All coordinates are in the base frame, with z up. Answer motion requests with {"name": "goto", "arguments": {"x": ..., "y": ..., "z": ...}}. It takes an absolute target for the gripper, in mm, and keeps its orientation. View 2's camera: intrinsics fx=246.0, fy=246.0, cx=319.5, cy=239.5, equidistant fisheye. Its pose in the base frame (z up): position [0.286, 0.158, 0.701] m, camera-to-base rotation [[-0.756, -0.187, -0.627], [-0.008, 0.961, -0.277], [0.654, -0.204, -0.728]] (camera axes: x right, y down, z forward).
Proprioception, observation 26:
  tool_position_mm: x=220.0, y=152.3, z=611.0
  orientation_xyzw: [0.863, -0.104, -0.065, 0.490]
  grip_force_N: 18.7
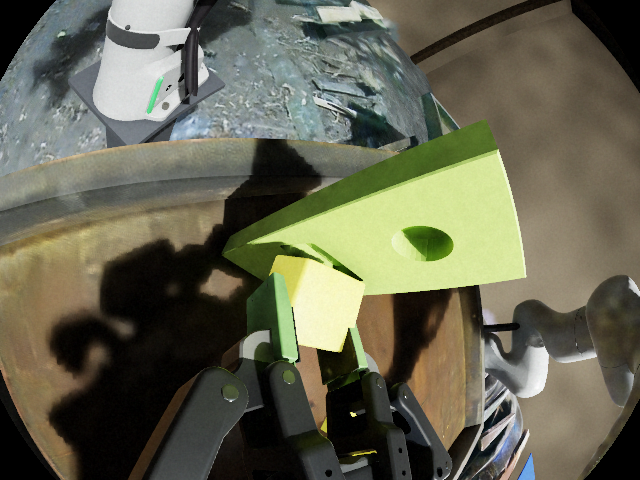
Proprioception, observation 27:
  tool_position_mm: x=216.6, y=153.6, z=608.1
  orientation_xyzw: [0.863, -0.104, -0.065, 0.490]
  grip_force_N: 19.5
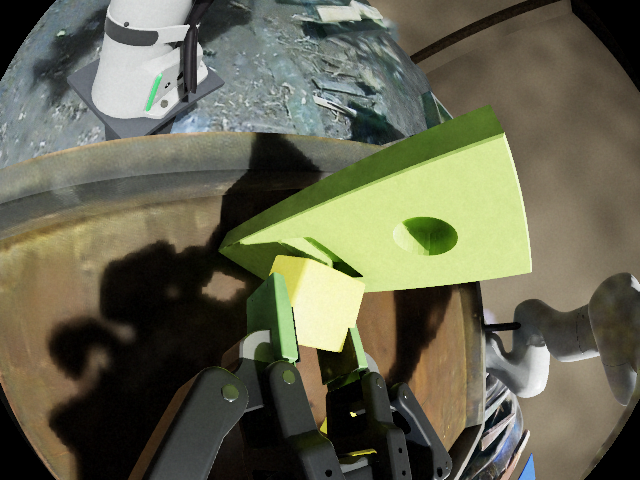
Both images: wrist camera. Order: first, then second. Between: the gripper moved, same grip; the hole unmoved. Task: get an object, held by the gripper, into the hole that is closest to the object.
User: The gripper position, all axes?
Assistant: x=216.6, y=153.6, z=608.1
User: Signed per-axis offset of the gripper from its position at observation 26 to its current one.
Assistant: x=-3.4, y=1.3, z=-2.9
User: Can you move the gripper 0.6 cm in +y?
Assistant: {"name": "goto", "arguments": {"x": 216.6, "y": 159.6, "z": 608.1}}
